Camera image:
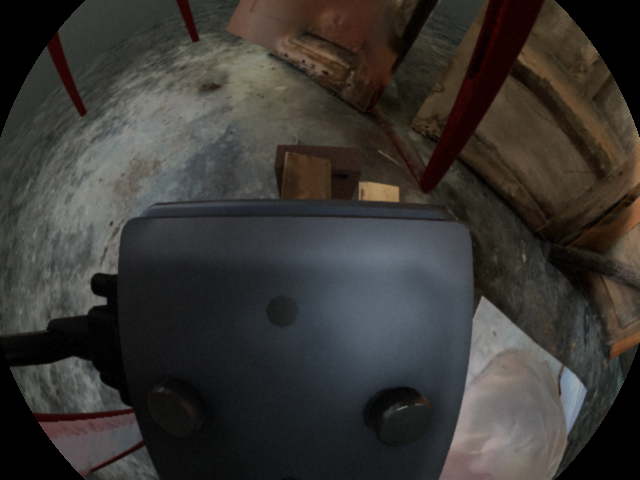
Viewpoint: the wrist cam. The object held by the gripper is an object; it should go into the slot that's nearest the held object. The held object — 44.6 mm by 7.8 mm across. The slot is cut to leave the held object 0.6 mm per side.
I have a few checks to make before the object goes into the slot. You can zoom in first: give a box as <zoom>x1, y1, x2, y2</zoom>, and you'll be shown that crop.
<zoom>240, 70, 380, 210</zoom>
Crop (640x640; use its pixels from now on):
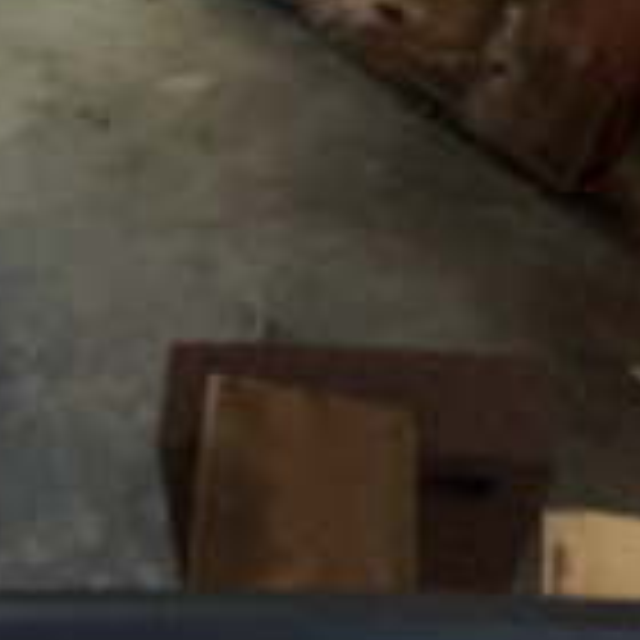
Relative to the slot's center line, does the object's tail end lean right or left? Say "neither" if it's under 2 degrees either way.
neither
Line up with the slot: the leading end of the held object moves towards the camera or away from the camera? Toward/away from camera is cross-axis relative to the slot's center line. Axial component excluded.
Away
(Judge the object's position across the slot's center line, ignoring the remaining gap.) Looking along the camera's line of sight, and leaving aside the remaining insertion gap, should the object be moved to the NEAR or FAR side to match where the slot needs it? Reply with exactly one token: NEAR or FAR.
FAR
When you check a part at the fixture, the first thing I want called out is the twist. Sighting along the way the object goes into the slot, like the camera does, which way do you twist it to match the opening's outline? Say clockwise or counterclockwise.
counterclockwise
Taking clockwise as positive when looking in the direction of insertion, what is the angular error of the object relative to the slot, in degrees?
12°
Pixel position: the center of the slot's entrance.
(395, 483)
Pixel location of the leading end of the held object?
(313, 400)
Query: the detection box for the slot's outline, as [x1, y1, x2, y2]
[297, 468, 495, 499]
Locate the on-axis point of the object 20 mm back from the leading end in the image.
(309, 477)
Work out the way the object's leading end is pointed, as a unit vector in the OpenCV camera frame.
[0.01, -0.95, 0.31]
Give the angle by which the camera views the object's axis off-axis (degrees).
51
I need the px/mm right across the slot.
4.3
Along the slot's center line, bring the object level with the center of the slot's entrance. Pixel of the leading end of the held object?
(313, 394)
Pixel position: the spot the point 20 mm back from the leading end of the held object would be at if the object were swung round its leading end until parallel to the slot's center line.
(309, 475)
